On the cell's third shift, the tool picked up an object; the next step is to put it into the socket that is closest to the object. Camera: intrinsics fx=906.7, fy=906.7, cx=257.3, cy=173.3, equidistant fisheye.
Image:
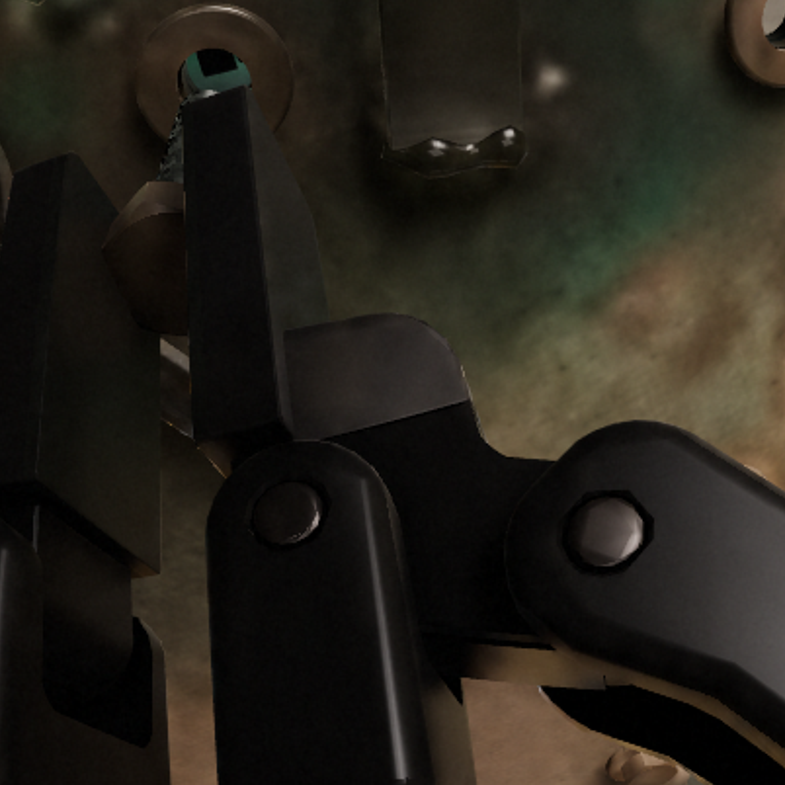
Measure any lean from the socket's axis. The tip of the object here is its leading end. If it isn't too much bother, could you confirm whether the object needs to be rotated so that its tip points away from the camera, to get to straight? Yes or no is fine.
Yes

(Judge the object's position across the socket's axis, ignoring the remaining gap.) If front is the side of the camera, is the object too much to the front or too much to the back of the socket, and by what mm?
Too much to the back, 4.1 mm.

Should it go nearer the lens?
Yes
